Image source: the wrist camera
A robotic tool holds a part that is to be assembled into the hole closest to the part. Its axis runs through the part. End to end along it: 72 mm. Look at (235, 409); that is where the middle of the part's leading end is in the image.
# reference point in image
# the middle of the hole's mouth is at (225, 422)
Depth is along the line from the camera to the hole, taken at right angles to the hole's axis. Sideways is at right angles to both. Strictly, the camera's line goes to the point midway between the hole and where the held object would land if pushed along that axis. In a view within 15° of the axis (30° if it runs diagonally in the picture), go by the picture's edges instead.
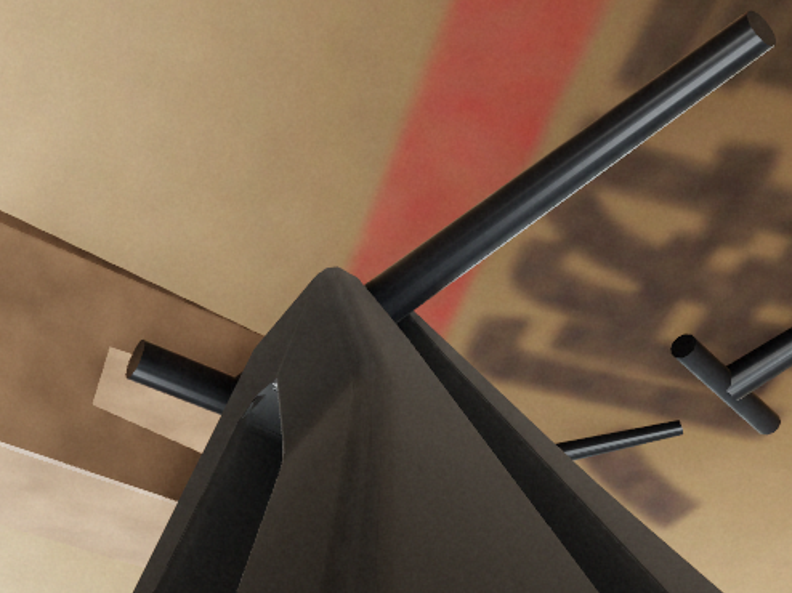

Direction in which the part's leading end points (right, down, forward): [-0.54, 0.42, 0.73]
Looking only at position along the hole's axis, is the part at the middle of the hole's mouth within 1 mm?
Yes
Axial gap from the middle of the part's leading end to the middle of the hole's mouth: 0 mm
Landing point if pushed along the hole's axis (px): (233, 410)
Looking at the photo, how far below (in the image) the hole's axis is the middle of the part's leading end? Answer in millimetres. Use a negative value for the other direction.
-1
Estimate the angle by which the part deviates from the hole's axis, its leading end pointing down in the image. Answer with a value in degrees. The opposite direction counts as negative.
0
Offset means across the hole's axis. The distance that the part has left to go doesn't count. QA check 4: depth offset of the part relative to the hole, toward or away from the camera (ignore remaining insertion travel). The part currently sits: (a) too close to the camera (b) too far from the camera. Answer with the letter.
b
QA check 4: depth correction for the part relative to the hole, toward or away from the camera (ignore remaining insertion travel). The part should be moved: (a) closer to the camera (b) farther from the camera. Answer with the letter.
a
